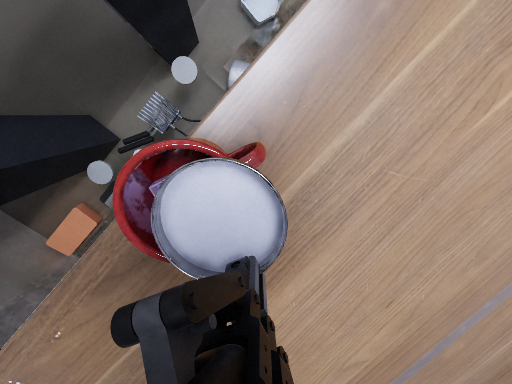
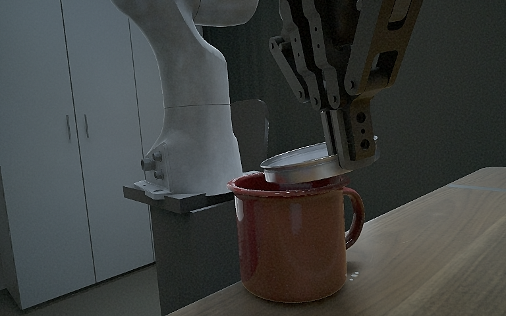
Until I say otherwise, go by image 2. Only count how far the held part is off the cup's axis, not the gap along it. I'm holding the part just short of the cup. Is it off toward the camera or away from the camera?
It's off toward the camera.
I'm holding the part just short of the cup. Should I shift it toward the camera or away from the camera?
I should shift it away from the camera.
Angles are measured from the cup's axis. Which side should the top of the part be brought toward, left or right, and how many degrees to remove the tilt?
Right, 10°
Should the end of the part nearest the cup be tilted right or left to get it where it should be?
left
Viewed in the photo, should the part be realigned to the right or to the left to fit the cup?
Left
